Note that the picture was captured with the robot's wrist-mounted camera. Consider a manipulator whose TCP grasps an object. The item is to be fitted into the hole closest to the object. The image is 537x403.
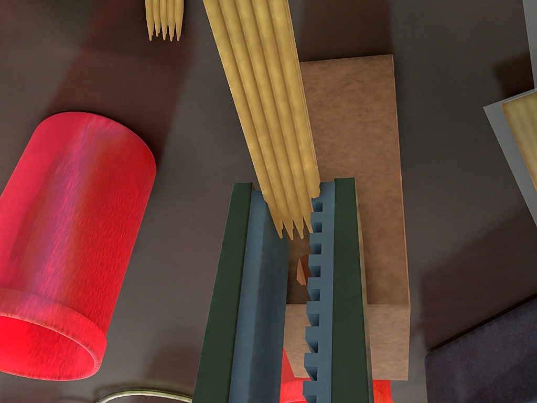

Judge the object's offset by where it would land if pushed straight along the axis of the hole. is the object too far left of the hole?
yes

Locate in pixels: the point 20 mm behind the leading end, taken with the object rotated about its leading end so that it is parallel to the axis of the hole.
[287, 165]

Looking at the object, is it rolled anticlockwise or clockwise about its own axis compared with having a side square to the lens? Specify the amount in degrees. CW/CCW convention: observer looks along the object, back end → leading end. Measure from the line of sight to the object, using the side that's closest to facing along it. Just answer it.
clockwise, 13.5°

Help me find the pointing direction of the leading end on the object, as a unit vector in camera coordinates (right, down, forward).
[0.19, 0.63, 0.76]

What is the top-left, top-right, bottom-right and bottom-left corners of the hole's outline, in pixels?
[298, 254], [361, 253], [361, 284], [296, 285]

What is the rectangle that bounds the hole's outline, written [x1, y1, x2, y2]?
[296, 253, 361, 285]

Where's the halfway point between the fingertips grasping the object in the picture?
[302, 218]

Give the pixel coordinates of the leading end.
[303, 235]

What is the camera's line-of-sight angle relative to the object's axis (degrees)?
36.6°

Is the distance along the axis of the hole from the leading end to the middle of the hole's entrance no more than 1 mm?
no

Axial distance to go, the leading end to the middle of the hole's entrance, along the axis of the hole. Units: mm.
14 mm
